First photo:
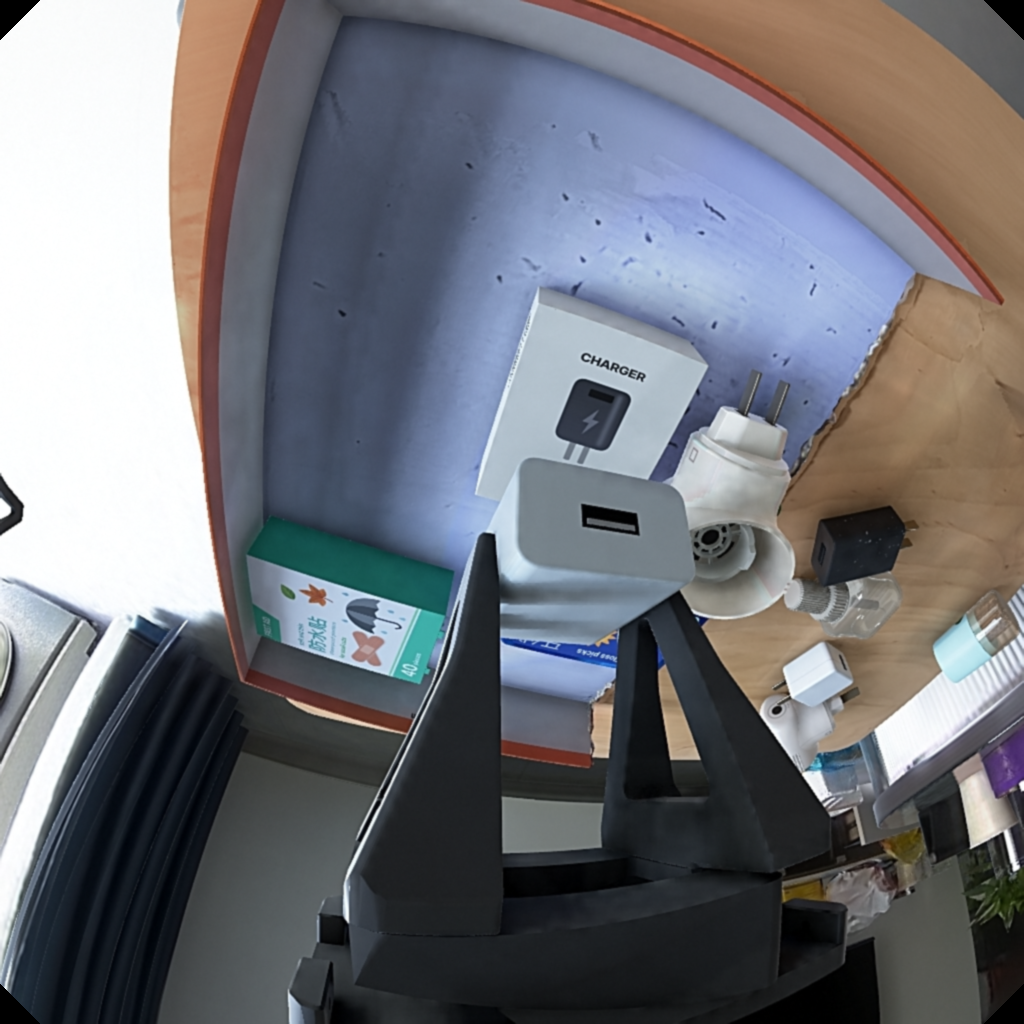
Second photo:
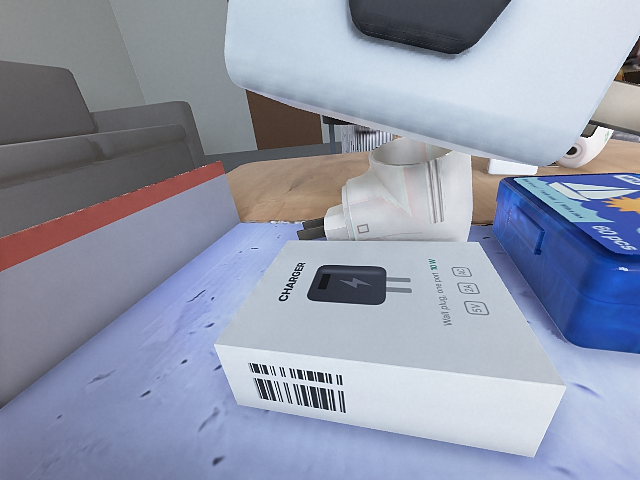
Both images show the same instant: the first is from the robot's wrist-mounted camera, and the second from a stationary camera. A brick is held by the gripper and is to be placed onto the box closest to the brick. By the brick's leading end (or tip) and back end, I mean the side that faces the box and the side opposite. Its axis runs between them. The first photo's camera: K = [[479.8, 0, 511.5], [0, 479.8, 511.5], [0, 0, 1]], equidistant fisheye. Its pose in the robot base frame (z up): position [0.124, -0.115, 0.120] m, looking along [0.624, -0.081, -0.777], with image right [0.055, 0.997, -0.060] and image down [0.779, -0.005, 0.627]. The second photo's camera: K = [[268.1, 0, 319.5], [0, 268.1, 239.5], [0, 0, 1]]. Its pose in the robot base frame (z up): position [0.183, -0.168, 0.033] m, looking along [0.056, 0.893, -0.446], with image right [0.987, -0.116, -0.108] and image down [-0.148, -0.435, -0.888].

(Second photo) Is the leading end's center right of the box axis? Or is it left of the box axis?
right
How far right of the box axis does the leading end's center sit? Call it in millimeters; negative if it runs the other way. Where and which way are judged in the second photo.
+2.9
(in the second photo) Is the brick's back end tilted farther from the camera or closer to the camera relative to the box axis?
farther
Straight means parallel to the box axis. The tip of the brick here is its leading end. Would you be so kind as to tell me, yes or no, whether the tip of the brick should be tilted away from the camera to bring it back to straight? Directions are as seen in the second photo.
Yes
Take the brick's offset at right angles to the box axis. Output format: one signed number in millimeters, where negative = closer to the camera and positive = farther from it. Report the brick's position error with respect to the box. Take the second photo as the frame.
-6.9
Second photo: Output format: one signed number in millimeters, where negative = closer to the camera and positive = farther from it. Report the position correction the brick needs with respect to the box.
6.9
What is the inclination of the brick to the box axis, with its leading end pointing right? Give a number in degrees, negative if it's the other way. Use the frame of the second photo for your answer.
-19.4
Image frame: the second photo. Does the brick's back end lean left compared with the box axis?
no
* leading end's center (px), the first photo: (566, 522)
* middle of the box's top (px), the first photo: (585, 433)
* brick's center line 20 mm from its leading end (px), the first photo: (568, 597)
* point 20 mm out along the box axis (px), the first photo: (589, 467)
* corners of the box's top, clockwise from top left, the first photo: (537, 301), (710, 365), (617, 534), (474, 495)
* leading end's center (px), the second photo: (379, 128)
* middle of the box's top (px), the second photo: (370, 283)
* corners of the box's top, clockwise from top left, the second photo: (287, 239), (479, 241), (571, 389), (211, 345)
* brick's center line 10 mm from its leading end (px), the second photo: (397, 72)
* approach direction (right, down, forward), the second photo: [0.11, 0.89, 0.45]
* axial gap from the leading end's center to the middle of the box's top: 43.7 mm
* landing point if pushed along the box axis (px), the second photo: (381, 298)
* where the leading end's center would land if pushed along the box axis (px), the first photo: (562, 435)
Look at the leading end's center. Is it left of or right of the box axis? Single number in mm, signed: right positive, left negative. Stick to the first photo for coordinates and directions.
-7.5
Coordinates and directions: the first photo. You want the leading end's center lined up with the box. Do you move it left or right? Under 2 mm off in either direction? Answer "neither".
right
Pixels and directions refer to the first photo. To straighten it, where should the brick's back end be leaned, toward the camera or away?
It should be leaned toward the camera.
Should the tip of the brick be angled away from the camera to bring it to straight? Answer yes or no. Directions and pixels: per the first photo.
yes
